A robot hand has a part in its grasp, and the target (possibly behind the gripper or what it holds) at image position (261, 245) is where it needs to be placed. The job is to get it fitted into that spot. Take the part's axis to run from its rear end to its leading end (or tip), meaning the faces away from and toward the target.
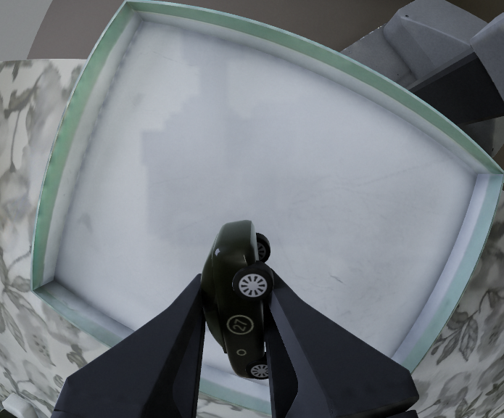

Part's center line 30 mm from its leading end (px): (250, 332)
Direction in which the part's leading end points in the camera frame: [0.11, -0.29, 0.95]
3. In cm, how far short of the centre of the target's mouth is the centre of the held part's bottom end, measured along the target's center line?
Hard to tell from nearly end-on: probably 2 to 3.6 cm. A side view would help.
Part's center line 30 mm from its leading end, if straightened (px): (250, 320)
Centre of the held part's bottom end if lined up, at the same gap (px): (261, 258)
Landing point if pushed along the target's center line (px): (253, 271)
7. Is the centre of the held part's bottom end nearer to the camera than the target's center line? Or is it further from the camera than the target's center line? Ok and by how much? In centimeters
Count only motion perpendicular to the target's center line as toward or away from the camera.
Further, 1.5 cm
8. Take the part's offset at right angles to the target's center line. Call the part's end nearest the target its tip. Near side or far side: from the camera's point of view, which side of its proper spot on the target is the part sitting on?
Far side
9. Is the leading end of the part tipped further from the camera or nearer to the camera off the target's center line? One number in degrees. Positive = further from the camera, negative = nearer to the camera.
-10.9
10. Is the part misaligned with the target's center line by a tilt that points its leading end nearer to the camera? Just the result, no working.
Yes
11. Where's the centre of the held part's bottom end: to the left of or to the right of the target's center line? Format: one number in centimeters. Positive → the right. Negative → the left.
-0.4
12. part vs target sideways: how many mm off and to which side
4 mm, left
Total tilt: 10.9°
